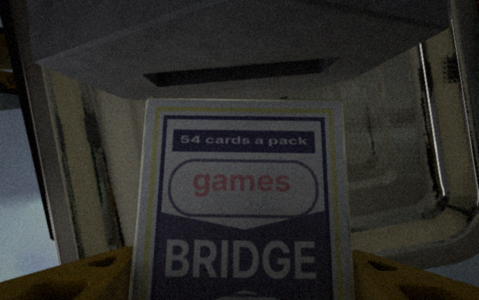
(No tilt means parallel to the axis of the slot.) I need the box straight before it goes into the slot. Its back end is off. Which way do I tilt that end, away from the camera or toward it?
Away from the camera.
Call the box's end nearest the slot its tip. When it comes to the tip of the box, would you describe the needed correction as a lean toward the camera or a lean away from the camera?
Toward
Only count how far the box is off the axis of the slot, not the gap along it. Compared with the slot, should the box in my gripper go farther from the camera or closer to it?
It should go farther from the camera.
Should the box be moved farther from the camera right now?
Yes
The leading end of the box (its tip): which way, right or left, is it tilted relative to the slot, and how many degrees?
Right, 5°
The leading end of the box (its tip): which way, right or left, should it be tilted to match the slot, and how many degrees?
Left, 5°
